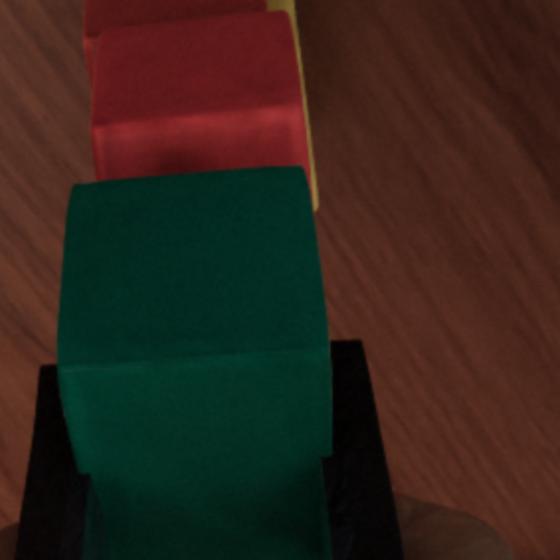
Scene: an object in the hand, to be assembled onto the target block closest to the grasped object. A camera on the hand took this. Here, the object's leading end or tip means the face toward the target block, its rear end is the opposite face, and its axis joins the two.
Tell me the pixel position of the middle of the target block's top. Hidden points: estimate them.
(217, 294)
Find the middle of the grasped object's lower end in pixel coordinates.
(205, 333)
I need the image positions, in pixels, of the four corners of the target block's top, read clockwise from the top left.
(81, 129), (308, 106), (334, 437), (141, 454)
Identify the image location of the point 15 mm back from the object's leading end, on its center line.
(210, 426)
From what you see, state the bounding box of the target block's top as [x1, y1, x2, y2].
[81, 106, 334, 454]
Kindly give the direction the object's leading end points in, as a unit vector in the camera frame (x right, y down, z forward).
[-0.03, -0.62, 0.79]
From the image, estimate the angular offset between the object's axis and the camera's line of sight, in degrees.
50 degrees
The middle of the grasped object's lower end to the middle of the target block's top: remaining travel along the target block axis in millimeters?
10.2 mm
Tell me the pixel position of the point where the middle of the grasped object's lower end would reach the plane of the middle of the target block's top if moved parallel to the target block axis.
(204, 284)
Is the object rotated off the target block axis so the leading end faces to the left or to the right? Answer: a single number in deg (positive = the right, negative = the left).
-1
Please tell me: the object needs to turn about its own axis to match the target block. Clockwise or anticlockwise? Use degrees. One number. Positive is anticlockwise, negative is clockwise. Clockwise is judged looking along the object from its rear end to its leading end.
1
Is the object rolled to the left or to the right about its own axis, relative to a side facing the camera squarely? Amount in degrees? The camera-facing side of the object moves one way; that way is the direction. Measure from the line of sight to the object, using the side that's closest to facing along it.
Left, 3 degrees
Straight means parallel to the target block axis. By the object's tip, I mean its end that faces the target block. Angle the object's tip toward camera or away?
away
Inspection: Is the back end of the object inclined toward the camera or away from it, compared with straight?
The back end is inclined 8° away from the camera.
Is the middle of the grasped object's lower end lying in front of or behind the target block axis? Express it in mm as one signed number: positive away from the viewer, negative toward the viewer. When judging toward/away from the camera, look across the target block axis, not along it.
-2.0
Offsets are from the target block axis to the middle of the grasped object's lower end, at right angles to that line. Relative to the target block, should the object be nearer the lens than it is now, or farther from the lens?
Farther
